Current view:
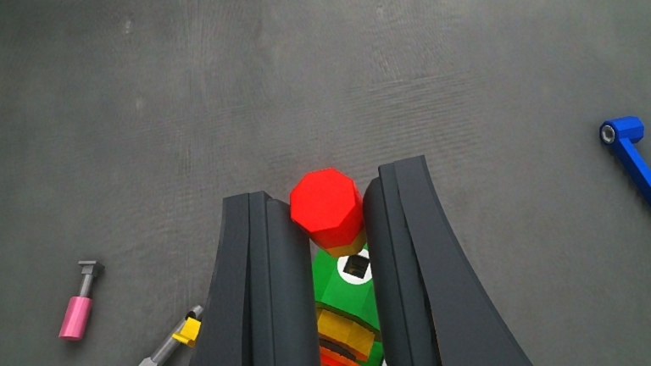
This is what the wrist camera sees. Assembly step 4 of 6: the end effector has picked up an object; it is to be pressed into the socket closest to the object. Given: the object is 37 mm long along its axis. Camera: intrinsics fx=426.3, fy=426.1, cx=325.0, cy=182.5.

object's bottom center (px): [356, 248]
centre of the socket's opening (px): [356, 265]
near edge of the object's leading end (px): [356, 255]
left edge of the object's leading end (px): [349, 248]
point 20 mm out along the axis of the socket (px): [357, 241]
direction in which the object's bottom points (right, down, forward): [0.29, 0.45, 0.85]
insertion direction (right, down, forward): [0.06, 0.52, 0.85]
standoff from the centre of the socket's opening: 14.0 mm
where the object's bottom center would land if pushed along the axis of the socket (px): [356, 264]
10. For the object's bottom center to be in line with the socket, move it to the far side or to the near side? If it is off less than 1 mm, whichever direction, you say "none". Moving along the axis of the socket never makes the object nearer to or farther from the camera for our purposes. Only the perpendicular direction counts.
none
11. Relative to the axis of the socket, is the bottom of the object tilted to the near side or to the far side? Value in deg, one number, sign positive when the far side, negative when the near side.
4
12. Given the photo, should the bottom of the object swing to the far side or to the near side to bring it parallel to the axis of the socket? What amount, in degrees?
near side, 4°
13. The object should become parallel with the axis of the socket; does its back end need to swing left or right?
right
